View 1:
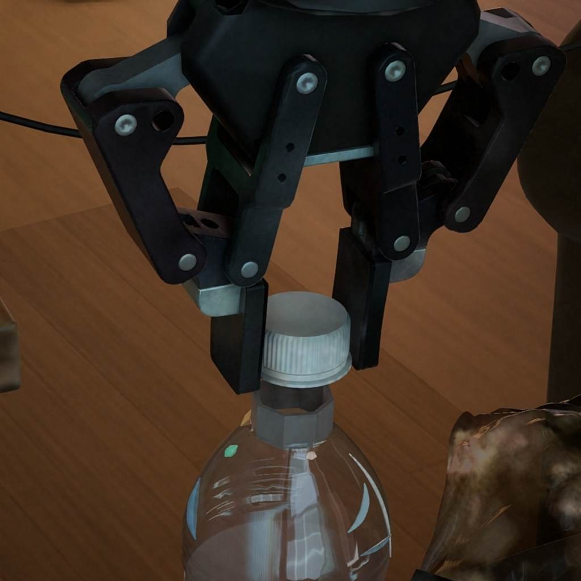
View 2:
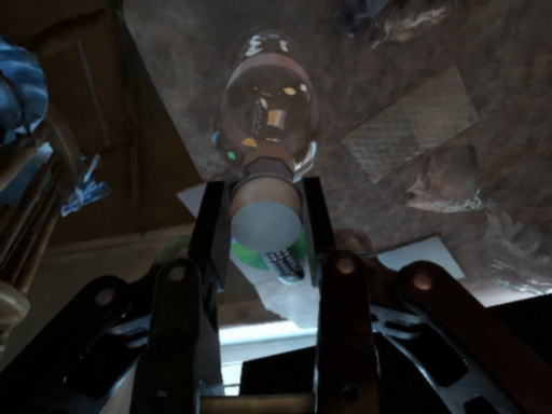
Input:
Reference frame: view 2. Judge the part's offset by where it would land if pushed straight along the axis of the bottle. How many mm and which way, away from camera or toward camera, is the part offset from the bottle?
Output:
3.2 mm away from the camera.

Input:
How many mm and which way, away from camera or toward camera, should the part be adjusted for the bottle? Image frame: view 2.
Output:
3.2 mm toward the camera.
